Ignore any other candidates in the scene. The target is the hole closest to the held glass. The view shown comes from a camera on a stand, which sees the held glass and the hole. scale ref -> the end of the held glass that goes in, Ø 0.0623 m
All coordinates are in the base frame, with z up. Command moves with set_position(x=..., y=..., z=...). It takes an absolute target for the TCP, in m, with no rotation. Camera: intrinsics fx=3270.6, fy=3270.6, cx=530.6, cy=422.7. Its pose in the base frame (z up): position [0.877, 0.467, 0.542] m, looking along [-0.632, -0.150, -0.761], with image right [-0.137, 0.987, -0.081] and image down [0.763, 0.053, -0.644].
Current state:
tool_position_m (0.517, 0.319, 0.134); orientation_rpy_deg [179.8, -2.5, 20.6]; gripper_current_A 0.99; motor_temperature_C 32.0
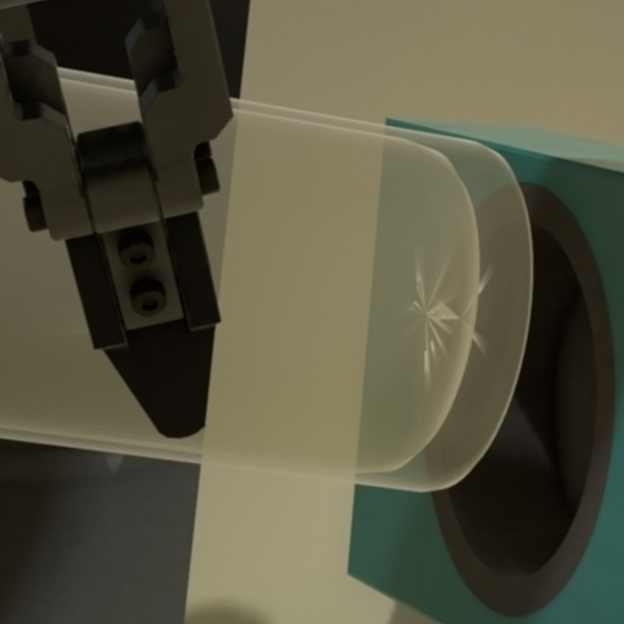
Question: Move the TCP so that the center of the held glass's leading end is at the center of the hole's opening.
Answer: set_position(x=0.528, y=0.328, z=0.126)
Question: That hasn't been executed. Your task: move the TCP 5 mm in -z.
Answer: set_position(x=0.517, y=0.319, z=0.129)
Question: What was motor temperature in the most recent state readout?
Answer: 32.0 C
